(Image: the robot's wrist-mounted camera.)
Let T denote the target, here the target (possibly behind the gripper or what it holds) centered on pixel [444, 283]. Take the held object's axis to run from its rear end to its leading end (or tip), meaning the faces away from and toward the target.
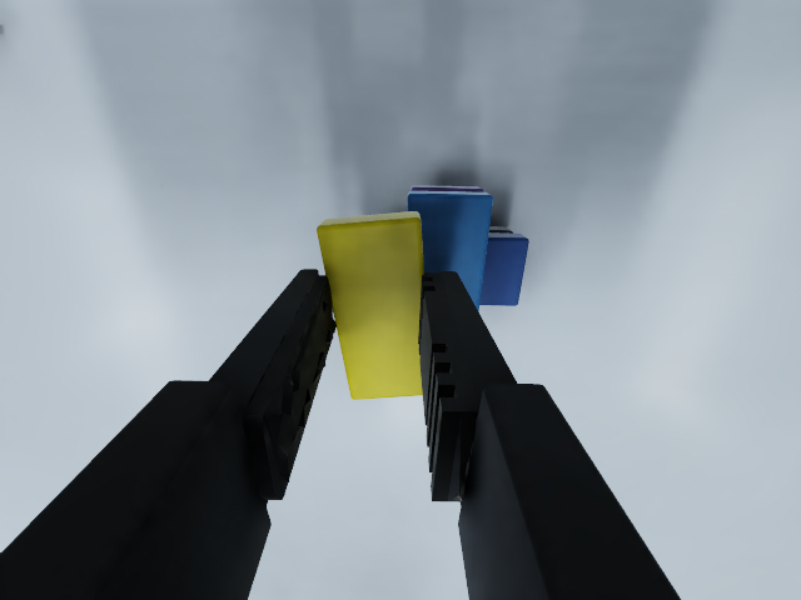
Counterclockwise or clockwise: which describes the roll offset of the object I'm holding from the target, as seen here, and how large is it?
Counterclockwise, 6°.
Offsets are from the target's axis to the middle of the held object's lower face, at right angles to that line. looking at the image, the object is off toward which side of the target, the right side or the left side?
the left side
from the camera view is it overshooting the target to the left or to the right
to the left
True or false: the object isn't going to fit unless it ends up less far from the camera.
True
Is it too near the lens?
No
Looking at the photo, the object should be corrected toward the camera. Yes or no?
Yes
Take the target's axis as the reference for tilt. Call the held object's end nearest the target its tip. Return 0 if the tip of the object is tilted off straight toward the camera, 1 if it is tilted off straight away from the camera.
0
